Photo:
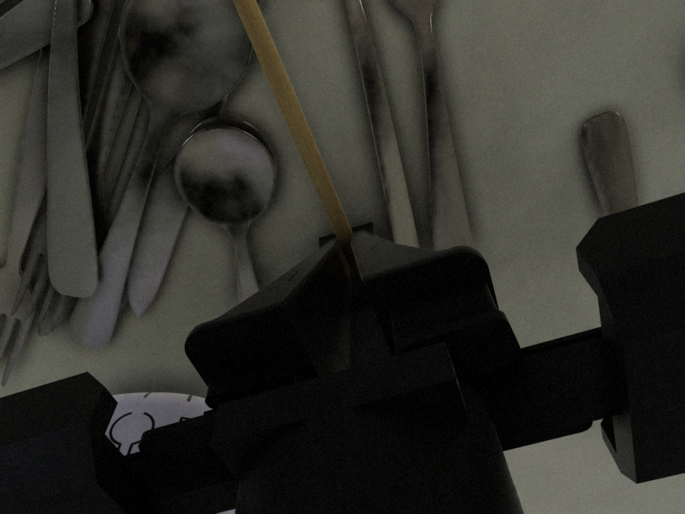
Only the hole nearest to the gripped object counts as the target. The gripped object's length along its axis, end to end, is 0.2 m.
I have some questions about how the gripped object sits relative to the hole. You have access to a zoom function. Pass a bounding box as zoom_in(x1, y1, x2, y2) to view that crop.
zoom_in(310, 210, 410, 310)
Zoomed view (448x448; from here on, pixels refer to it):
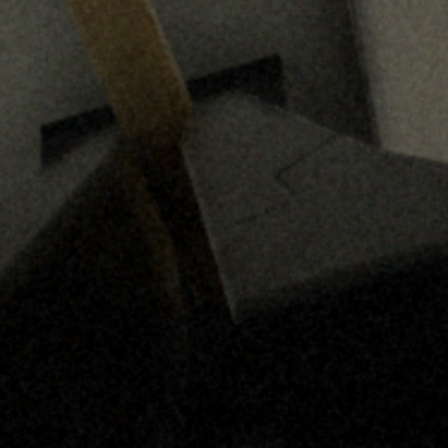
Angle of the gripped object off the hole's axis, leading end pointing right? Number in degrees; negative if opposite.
+2
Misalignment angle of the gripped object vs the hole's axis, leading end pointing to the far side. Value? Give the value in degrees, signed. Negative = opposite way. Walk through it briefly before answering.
If it were straight, the gripped object would be seen about 57° from end-on
It's seen about 51° from end-on
Its back end leans 57 - 51 = 6° to the near side, so its leading end points to the far side
Answer: +6
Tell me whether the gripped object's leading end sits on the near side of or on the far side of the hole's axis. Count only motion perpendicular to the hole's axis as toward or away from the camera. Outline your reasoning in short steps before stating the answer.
Leading end at (228, 282), hole at (226, 277)
Gap along the axis ≈ 0.6 mm
Pushed straight in, it lands at (230, 288)
Its miss has a component of 11.1 px to the near side
Scale that way ≈ 6.39 px/mm
Offset = 11.1 / 6.39 = 1.7 mm
Answer: near side
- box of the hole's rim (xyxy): [180, 239, 273, 316]
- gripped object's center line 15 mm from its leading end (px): (172, 151)
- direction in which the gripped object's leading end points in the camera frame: [0.32, 0.73, 0.60]
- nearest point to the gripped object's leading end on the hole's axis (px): (224, 272)
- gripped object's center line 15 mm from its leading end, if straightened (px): (174, 139)
